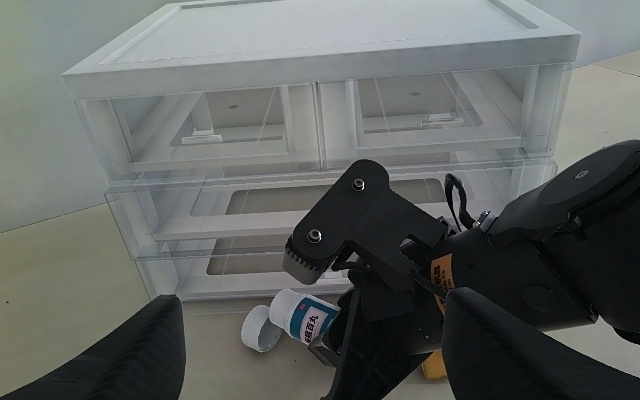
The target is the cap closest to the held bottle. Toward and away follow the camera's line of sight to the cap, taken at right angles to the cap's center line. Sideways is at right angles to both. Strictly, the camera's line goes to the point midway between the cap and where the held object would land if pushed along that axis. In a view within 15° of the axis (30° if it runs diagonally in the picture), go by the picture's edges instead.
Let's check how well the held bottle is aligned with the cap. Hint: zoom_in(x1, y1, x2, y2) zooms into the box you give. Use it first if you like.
zoom_in(210, 240, 350, 380)
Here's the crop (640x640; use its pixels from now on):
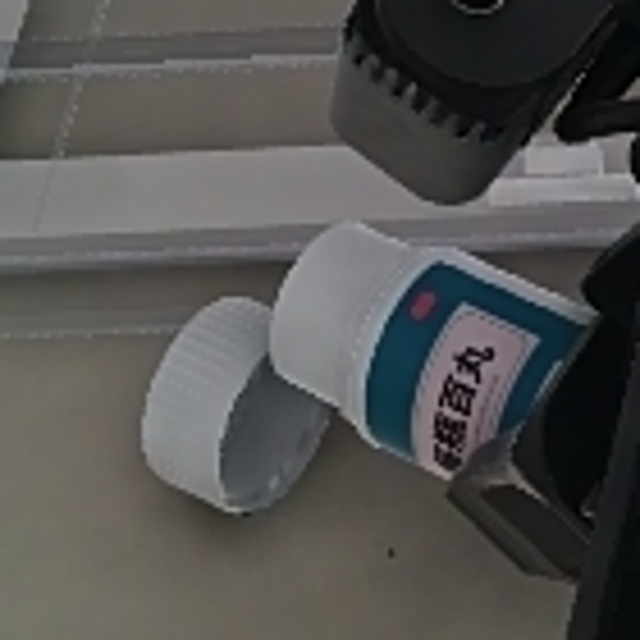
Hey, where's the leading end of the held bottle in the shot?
[324, 301]
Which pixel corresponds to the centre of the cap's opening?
[278, 421]
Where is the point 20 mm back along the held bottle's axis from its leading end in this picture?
[411, 343]
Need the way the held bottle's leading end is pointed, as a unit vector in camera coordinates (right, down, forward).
[-0.82, -0.25, 0.52]
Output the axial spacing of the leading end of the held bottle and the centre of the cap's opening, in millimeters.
3 mm
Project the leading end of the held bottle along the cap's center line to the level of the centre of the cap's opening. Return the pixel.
[312, 296]
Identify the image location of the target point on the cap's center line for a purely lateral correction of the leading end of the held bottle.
[290, 427]
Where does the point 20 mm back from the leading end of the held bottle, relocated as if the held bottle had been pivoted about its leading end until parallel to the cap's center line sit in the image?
[414, 340]
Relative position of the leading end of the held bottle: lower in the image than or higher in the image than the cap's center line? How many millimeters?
Higher, 23 mm
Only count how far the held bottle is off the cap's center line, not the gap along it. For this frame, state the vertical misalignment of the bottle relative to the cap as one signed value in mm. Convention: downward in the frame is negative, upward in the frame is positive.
+23 mm
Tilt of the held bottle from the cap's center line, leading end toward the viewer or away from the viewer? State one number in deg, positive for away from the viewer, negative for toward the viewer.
1
